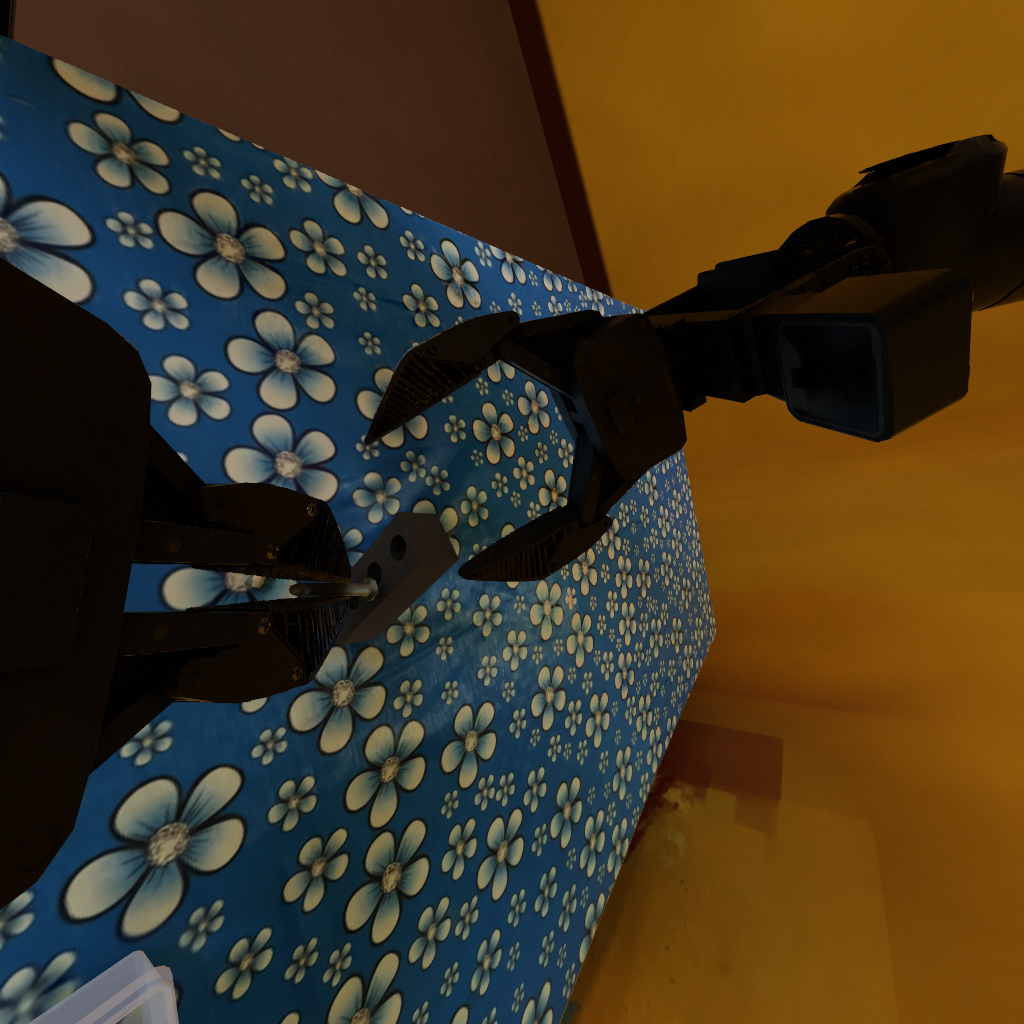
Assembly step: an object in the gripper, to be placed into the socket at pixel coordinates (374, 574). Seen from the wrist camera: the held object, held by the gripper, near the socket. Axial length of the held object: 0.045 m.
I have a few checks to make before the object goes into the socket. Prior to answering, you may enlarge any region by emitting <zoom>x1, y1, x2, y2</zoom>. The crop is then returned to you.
<zoom>280, 520, 430, 670</zoom>
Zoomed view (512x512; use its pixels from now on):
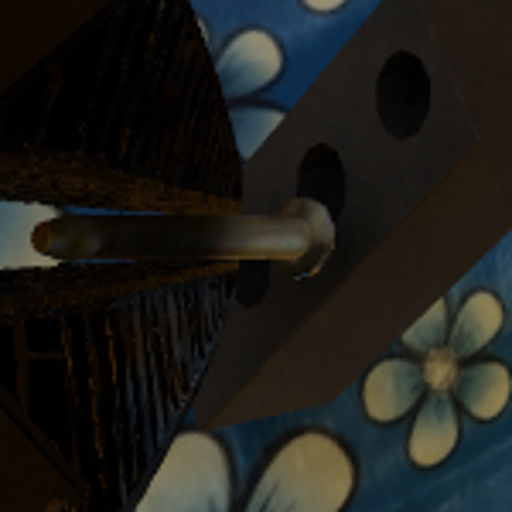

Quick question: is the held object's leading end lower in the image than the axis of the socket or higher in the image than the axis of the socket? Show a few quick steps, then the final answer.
Leading end at (313, 237), socket at (321, 185)
Gap along the axis ≈ 6.6 mm
Pushed straight in, it lands at (352, 232)
Its miss has a component of 49.9 px down in the image
Scale that way ≈ 6.63 px/mm
Offset = 49.9 / 6.63 = 7.5 mm
Answer: Lower

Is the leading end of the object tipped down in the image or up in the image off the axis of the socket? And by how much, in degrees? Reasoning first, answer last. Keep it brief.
Leading end at (313, 237)
30 mm back along its center line: (145, 237)
If it were straight, that would be at (111, 260)
The difference has a component of 19.7 px up in the image
At about 7.83 px/mm, that's 19.7 / 7.83 = 2.5 mm
Its rear end leans asin(2.5 / 30) = 5° that way, so its leading end points down in the image
Answer: Down, 5 deg

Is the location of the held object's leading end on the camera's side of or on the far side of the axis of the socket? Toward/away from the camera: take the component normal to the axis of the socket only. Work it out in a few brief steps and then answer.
Leading end at (313, 237), socket at (321, 185)
Gap along the axis ≈ 6.6 mm
Pushed straight in, it lands at (352, 232)
Its miss has a component of 28.4 px towards the camera
Scale that way ≈ 3.88 px/mm
Offset = 28.4 / 3.88 = 7.3 mm
Answer: Camera's side

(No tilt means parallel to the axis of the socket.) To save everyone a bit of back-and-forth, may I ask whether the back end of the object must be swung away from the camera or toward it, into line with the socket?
Away

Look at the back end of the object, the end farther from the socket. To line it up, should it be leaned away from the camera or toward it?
Away

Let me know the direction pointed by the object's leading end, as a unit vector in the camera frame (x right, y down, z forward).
[0.42, 0.16, 0.89]
